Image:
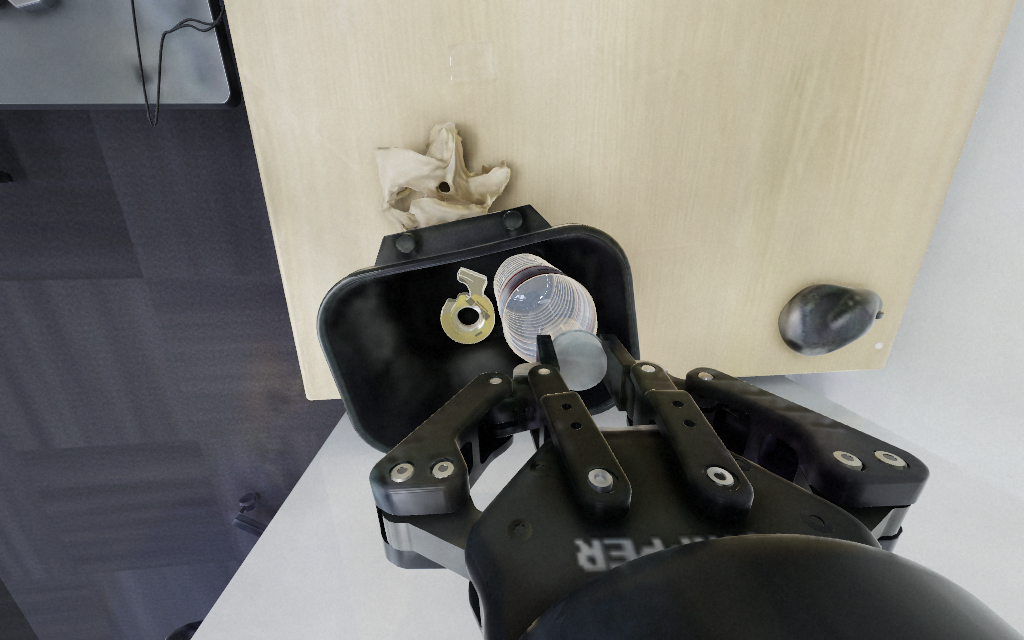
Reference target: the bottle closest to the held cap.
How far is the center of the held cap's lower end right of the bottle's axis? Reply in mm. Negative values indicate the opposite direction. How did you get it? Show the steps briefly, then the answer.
Leading end at [575, 355], bottle at [568, 347]
Gap along the axis ≈ 11.7 mm
Pushed straight on, it lands at [569, 346]
Its miss has a component of 0.9 px right
Scale that way ≈ 1.82 px/mm
Offset = 0.9 / 1.82 = 0.5 mm
=> 0.5
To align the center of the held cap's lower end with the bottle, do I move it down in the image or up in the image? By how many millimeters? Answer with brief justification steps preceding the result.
Leading end at [575, 355], bottle at [568, 347]
Gap along the axis ≈ 11.7 mm
Pushed straight on, it lands at [569, 346]
Its miss has a component of 0.8 px up in the image
Scale that way ≈ 1.73 px/mm
Offset = 0.8 / 1.73 = 0.5 mm
=> down, 0.5 mm
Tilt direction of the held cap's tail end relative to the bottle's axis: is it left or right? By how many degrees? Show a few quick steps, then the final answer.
Leading end at [575, 355]
10 mm back along its center line: [578, 365]
If it were straight, that would be at [581, 363]
The difference has a component of 2.1 px left
At about 2.05 px/mm, that's 2.1 / 2.05 = 1.0 mm
Its tail end leans asin(1.0 / 10) = 6° that way, so its leading end points right
=> left, 6 degrees
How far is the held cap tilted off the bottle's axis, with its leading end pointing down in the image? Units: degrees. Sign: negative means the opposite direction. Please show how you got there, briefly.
Leading end at [575, 355]
10 mm back along its center line: [578, 365]
If it were straight, that would be at [581, 363]
The difference has a component of 1.3 px down in the image
At about 1.93 px/mm, that's 1.3 / 1.93 = 0.7 mm
Its tail end leans asin(0.7 / 10) = 4° that way, so its leading end points up in the image
=> -4
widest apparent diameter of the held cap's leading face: 58 px
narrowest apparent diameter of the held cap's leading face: 51 px
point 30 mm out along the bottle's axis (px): [585, 372]
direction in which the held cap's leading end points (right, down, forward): [0.00, -0.36, 0.93]
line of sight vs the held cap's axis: 29 degrees
